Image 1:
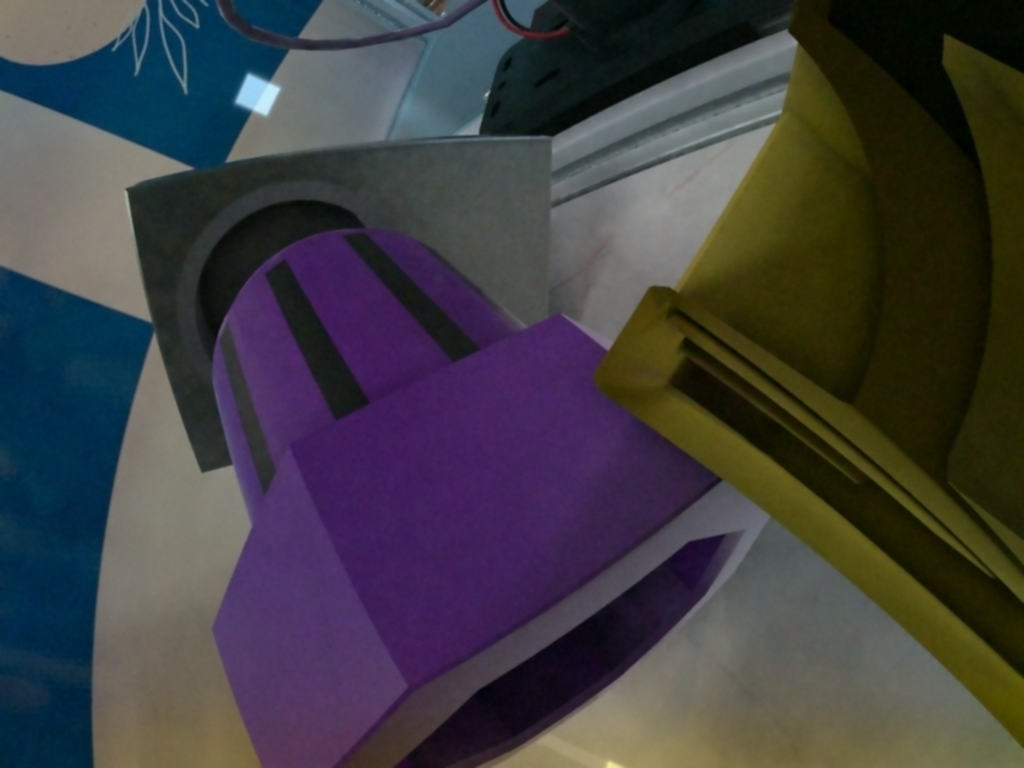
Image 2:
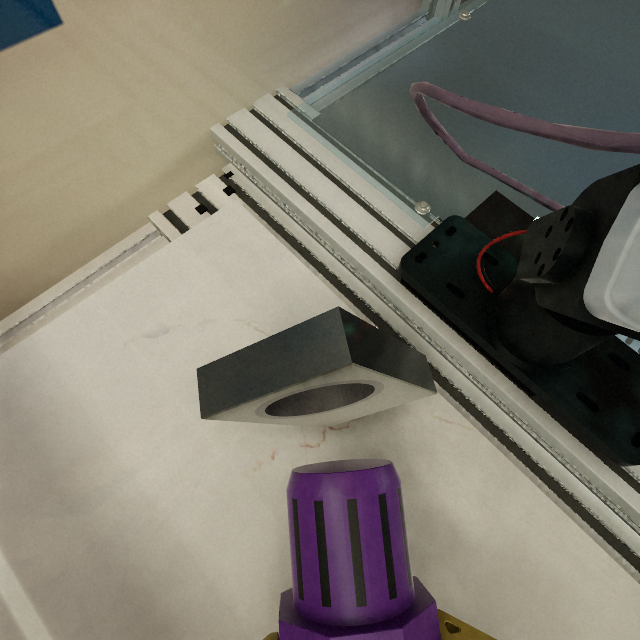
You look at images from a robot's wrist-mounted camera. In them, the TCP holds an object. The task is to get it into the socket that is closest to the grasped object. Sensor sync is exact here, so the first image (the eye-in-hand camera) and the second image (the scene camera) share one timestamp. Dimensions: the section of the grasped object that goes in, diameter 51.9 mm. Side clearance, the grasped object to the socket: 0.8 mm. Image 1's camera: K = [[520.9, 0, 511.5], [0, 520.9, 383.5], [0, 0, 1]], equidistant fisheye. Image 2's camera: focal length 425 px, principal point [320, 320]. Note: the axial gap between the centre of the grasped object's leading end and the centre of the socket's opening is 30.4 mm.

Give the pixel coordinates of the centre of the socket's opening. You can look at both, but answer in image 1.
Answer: [300, 307]
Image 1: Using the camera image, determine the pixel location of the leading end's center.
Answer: [336, 339]
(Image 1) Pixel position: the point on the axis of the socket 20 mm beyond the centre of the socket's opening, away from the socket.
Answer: [311, 334]
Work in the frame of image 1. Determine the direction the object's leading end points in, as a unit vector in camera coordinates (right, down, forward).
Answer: [-0.55, -0.56, 0.61]
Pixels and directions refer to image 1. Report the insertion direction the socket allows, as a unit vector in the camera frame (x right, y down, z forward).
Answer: [-0.48, -0.43, 0.77]
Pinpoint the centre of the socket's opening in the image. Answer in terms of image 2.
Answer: [320, 401]
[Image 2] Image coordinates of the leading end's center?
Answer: [341, 465]
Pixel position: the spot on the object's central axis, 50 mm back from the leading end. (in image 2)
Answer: [352, 586]
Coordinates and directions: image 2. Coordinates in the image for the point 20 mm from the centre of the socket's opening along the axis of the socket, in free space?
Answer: [328, 443]
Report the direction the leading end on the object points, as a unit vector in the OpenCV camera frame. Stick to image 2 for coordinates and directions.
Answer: [-0.09, -0.97, 0.22]
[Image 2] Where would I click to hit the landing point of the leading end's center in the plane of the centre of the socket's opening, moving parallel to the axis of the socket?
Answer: [328, 400]
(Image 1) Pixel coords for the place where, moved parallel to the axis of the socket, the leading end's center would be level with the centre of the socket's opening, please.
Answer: [314, 296]
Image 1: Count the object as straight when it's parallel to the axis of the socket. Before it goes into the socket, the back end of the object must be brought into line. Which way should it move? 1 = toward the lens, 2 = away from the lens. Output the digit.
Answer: 1
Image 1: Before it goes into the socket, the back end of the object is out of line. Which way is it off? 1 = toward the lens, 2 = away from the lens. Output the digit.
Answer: 2
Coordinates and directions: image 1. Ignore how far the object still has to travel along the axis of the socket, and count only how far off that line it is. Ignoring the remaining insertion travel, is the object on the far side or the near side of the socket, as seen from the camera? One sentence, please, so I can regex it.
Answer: It is on the near side.
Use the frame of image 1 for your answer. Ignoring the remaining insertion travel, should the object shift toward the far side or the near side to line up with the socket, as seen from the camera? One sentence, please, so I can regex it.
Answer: It should shift toward the far side.
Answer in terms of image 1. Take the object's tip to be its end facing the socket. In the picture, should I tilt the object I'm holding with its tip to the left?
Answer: No
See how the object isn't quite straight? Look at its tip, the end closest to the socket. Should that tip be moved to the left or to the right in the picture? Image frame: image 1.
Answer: Right
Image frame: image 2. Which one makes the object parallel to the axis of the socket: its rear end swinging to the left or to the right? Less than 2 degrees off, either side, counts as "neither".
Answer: Right
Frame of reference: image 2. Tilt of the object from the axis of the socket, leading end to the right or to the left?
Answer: Right
